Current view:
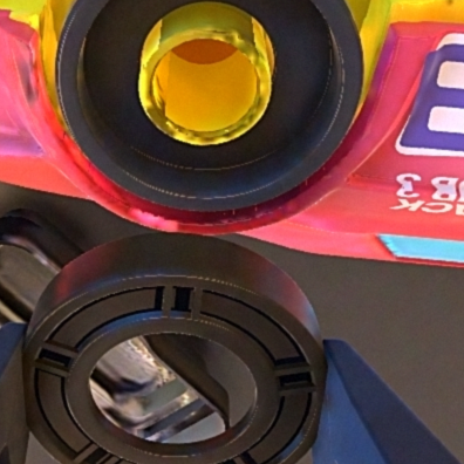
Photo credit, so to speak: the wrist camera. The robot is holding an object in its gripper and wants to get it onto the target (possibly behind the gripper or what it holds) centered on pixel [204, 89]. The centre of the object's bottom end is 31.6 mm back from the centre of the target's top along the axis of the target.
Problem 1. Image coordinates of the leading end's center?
(173, 349)

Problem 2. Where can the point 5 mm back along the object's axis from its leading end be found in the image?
(172, 377)

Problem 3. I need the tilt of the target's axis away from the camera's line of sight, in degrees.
26.6°

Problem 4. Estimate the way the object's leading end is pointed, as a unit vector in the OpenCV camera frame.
[0.05, -0.49, 0.87]

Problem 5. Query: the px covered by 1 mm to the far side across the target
5.9

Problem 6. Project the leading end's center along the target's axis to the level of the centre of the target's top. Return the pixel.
(179, 211)

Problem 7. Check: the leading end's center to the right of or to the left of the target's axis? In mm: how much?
Left, 3.7 mm

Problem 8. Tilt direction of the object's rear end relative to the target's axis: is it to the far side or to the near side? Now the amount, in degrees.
Near side, 1.0°

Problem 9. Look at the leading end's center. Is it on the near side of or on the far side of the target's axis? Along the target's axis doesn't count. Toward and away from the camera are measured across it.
Far side
